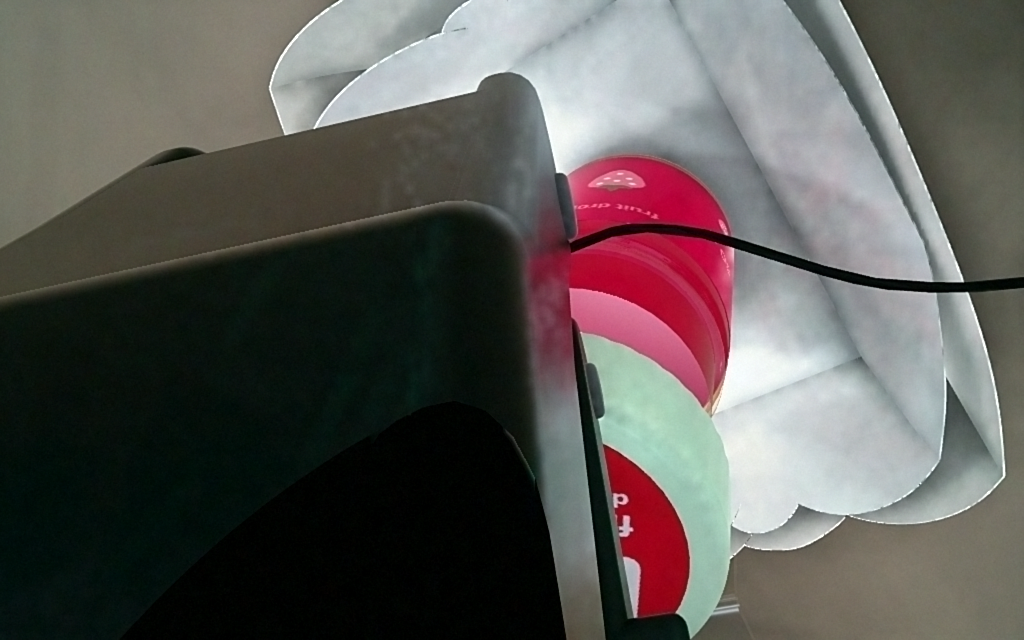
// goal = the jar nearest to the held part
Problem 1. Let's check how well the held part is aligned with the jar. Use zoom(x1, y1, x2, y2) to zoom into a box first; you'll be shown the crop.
zoom(220, 60, 800, 640)
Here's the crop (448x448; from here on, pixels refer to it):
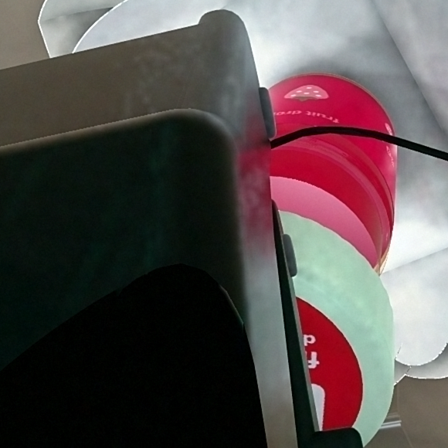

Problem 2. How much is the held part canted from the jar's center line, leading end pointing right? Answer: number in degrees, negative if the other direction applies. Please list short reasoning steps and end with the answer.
Leading end at (260, 322)
10 mm back along its center line: (251, 352)
If it were straight, that would be at (250, 351)
The difference has a component of 1.6 px right
At about 5.06 px/mm, that's 1.6 / 5.06 = 0.3 mm
Its back end leans asin(0.3 / 10) = 2° that way, so its leading end points left
Final answer: -2

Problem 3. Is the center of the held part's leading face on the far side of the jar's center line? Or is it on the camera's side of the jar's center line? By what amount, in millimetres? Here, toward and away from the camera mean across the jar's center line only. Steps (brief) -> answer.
Leading end at (260, 322), jar at (275, 269)
Gap along the axis ≈ 17.4 mm
Pushed straight on, it lands at (275, 279)
Its miss has a component of 9.3 px away from the camera
Scale that way ≈ 3.59 px/mm
Offset = 9.3 / 3.59 = 2.6 mm
Final answer: 2.6 mm to the far side

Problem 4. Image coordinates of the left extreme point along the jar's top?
(180, 235)

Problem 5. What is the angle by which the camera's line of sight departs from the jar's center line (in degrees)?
33

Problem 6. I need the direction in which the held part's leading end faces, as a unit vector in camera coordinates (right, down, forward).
[0.22, -0.43, 0.87]

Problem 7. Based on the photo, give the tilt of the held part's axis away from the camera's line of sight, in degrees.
38

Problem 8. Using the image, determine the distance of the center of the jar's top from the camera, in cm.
15.6 cm

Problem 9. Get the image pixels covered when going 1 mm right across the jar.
4.3

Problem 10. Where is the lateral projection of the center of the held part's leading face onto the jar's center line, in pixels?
(260, 311)
